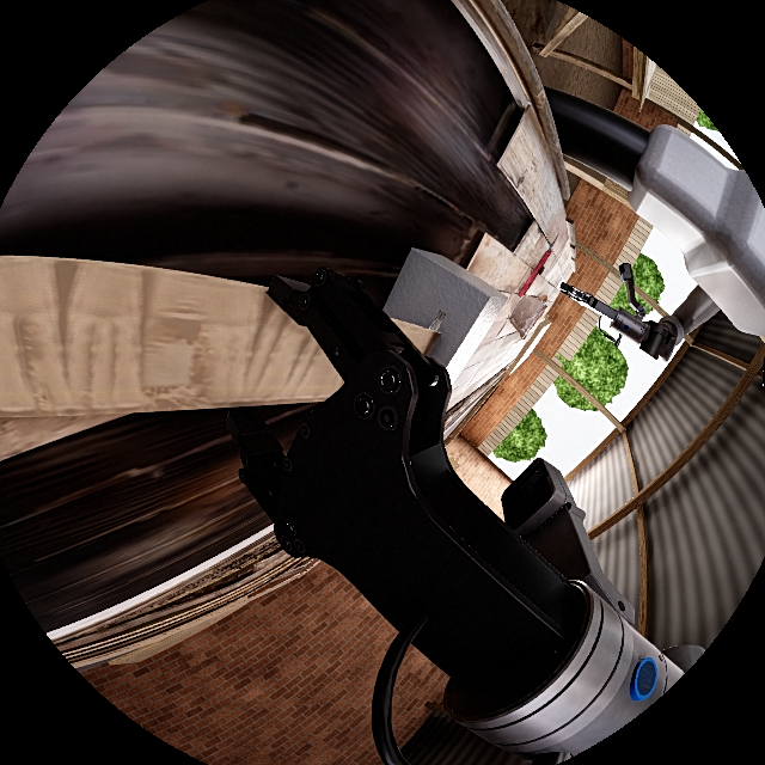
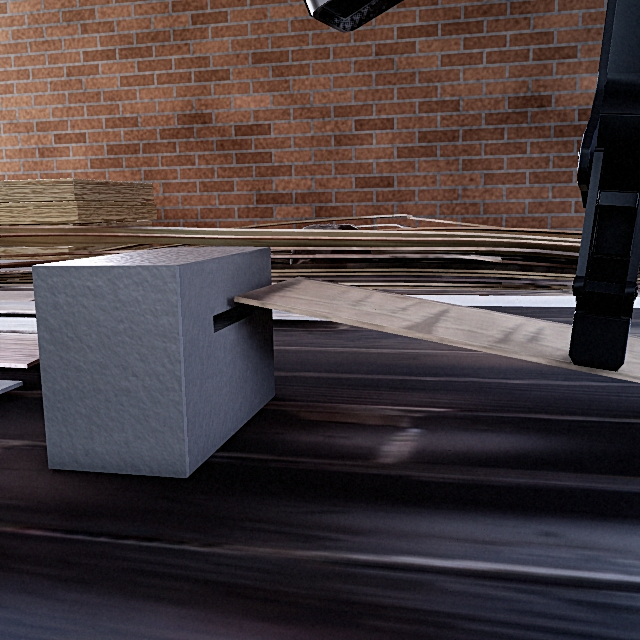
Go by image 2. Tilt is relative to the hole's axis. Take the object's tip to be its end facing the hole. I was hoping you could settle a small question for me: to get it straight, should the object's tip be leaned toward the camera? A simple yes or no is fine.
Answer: Yes
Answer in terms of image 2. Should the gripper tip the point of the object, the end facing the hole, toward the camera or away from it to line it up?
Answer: Toward the camera
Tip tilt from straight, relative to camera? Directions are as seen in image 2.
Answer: 10° away from the camera.
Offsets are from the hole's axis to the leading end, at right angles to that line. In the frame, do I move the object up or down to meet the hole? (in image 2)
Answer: down
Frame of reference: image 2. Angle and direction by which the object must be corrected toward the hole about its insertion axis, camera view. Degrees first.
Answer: 3° clockwise
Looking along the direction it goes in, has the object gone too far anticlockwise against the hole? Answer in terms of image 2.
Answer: Yes
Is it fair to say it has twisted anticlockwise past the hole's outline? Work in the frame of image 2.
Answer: Yes
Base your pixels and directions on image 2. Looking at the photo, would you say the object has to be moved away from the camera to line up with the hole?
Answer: No
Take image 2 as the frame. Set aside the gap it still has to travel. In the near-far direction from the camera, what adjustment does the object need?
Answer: Move it nearer the camera.
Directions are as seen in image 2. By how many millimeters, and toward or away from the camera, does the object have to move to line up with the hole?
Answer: 9.9 mm toward the camera.
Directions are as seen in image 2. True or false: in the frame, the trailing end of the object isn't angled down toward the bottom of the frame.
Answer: False
